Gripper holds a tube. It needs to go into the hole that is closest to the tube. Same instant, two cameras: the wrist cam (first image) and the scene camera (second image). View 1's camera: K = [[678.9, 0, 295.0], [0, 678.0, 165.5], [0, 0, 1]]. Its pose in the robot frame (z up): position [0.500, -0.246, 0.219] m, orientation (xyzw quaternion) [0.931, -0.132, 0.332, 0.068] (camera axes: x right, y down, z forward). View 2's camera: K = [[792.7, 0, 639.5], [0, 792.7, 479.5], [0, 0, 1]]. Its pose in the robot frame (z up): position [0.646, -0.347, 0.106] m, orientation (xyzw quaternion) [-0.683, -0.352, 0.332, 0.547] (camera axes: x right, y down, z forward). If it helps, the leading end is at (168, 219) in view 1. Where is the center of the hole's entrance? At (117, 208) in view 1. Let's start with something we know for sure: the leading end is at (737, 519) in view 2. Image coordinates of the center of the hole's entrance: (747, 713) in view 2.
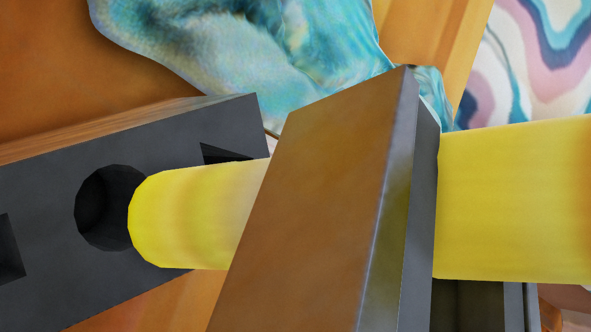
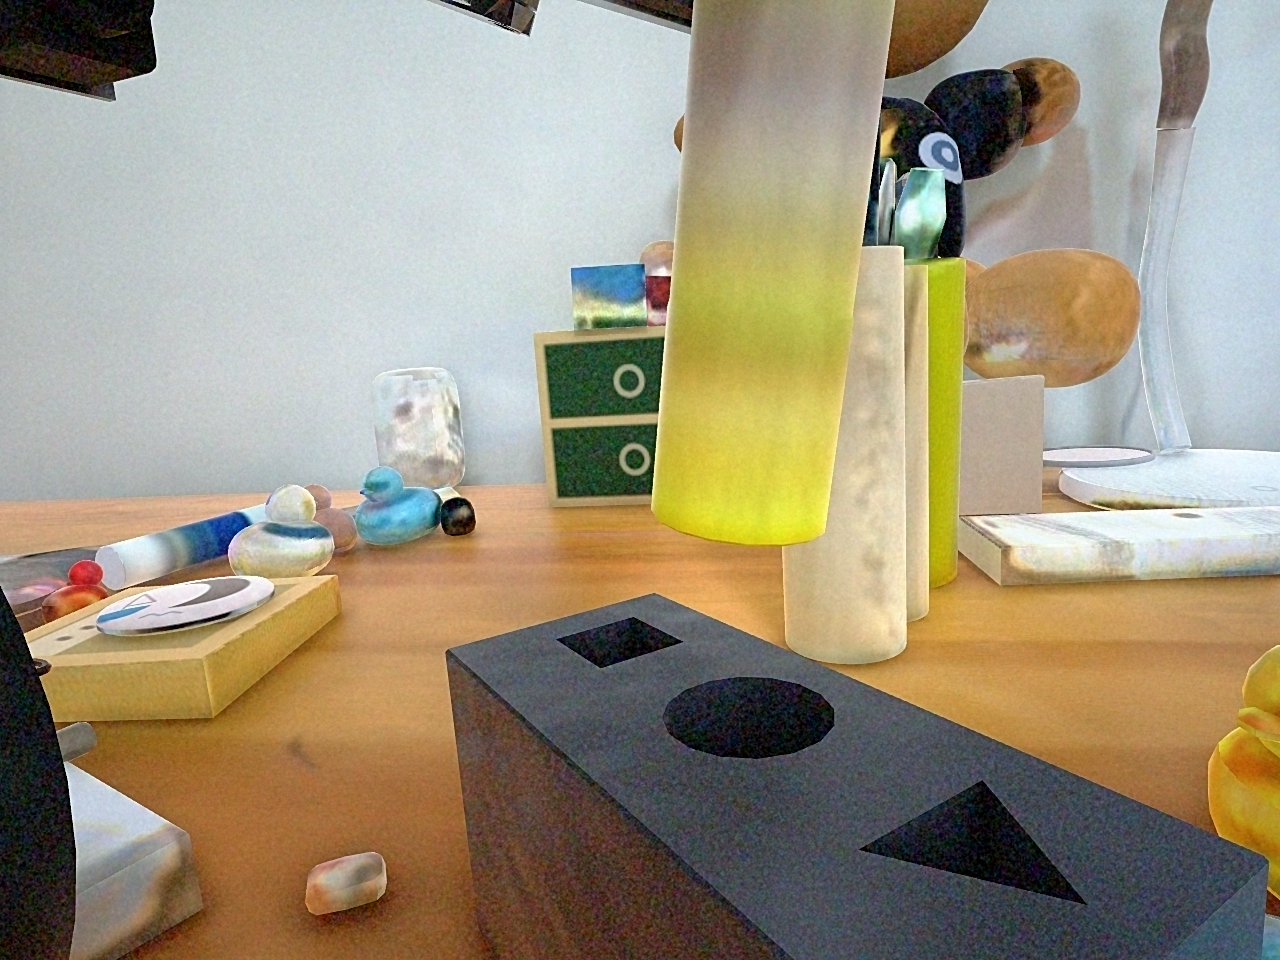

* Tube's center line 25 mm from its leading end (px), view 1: (239, 215)
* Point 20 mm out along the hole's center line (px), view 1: (153, 215)
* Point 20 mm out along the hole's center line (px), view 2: (740, 570)
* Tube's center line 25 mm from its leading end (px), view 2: (758, 320)
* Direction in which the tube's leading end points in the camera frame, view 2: [-0.07, 0.97, 0.24]
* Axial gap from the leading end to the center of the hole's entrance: 26.9 mm
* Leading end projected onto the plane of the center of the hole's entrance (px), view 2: (746, 714)
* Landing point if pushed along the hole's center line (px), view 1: (117, 208)

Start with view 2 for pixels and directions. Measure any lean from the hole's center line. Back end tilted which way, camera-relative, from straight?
Toward the camera.

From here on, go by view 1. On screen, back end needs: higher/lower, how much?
Lower, 8°

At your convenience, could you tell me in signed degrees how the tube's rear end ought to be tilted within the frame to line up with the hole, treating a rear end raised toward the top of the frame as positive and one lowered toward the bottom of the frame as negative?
-8°
